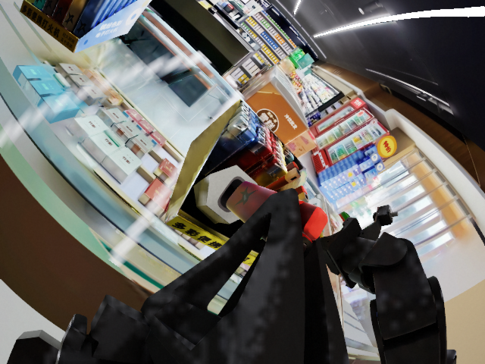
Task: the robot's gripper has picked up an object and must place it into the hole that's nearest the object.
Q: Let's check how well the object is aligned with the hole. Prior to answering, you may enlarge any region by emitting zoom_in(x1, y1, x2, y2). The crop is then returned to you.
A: zoom_in(170, 150, 270, 250)
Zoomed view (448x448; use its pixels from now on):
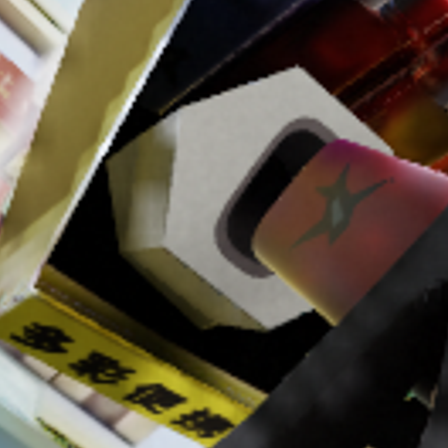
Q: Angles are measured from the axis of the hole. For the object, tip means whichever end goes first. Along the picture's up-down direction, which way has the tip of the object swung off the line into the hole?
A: Upward
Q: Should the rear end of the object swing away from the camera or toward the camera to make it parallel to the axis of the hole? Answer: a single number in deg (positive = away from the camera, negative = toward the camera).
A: 6
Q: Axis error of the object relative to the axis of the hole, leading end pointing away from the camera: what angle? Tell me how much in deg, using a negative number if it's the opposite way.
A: 6
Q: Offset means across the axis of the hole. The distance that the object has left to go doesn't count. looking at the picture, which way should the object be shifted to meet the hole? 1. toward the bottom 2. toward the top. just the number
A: 2
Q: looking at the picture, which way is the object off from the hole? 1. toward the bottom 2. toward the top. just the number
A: 1
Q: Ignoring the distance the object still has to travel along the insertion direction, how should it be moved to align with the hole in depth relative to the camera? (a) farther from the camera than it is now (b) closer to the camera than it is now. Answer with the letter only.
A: a
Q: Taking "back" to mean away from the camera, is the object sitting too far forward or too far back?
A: too far forward
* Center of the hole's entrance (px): (283, 196)
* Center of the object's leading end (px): (308, 203)
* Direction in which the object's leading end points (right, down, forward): [-0.35, -0.14, 0.93]
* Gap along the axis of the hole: 21.8 mm
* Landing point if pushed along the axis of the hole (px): (262, 212)
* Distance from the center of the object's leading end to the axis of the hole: 5.1 mm
